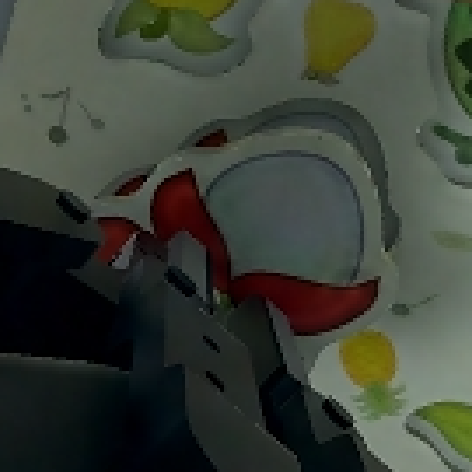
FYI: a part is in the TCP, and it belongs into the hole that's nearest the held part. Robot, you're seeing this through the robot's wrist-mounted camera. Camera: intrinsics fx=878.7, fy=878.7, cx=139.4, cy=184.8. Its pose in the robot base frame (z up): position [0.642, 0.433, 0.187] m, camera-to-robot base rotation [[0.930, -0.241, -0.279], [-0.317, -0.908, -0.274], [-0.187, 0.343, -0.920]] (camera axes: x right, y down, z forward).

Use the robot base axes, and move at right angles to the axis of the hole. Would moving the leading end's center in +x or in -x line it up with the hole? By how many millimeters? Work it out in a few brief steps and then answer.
Move right ≈ 2.9 mm, along [0.88, -0.47, 0.00]
Move away from the camera ≈ 2.7 mm, along [-0.47, -0.88, 0.00]
x: 2.9 × 0.88 + 2.7 × -0.47 = 1.3 mm
=> +x, 1.3 mm
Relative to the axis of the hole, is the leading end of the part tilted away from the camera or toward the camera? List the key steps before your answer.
If it were straight, the part would be seen about 27° from end-on
It's seen about 32° from end-on
Its back end leans 32 - 27 = 5° away from the camera, so its leading end points toward the camera
=> Toward
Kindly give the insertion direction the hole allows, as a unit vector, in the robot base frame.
[0.00, 0.00, -1.00]
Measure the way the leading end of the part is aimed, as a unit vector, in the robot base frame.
[0.07, 0.05, -1.00]
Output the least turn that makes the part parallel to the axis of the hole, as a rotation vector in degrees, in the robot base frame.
[-3, 4, 0]
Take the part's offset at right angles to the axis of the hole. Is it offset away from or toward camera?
Toward
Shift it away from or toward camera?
Away
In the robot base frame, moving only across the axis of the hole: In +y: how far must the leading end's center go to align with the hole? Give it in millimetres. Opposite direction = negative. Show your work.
Move right ≈ 2.9 mm, along [0.88, -0.47, 0.00]
Move away from the camera ≈ 2.7 mm, along [-0.47, -0.88, 0.00]
y: 2.9 × -0.47 + 2.7 × -0.88 = -3.7 mm
=> -3.7
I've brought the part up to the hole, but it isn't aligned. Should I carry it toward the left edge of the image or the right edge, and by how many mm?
The right edge, 2.9 mm
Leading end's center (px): (218, 284)
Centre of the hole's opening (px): (240, 245)
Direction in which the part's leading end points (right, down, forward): [0.24, -0.40, 0.88]
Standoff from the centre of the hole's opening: 26.3 mm
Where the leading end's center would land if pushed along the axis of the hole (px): (230, 232)
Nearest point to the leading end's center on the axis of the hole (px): (230, 300)
